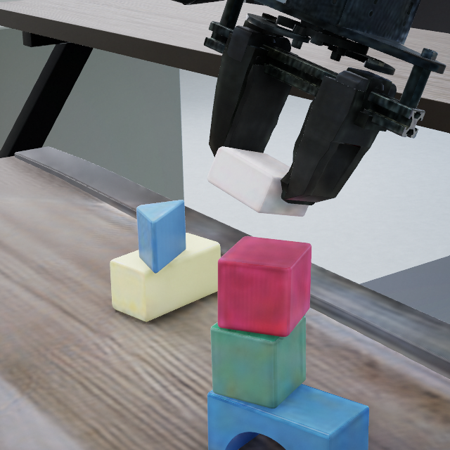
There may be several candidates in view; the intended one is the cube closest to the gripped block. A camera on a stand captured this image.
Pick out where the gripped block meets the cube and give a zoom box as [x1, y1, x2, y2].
[110, 110, 300, 300]
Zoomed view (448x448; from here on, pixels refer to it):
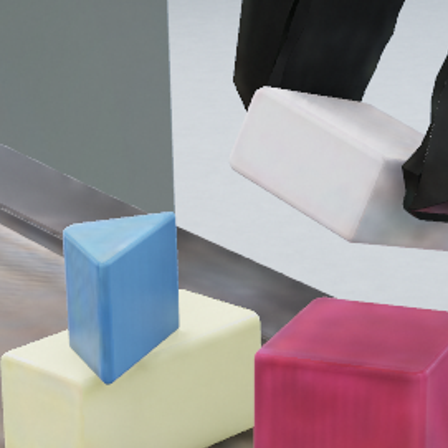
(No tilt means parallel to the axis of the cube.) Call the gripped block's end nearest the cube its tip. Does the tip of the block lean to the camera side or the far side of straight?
It leans to the camera side, by 4°.
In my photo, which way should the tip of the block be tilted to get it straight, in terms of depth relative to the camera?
Away from the camera
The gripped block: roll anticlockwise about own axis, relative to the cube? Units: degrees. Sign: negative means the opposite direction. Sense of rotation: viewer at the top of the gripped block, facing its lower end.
-23
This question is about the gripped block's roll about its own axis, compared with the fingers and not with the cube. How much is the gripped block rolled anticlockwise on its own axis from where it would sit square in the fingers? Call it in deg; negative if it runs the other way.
-1
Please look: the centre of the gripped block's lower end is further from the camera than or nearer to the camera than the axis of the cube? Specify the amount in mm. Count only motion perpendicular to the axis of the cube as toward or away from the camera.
Further, 3 mm
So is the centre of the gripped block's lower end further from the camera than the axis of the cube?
Yes
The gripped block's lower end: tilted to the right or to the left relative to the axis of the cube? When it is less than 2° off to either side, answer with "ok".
Left
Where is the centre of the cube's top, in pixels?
(365, 331)
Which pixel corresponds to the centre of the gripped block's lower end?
(341, 210)
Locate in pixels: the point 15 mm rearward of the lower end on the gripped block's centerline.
(375, 128)
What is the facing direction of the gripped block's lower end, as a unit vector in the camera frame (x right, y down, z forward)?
[-0.36, 0.90, 0.25]
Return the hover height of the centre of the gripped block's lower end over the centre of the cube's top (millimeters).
20 mm
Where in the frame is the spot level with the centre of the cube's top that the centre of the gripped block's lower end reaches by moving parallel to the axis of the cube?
(342, 325)
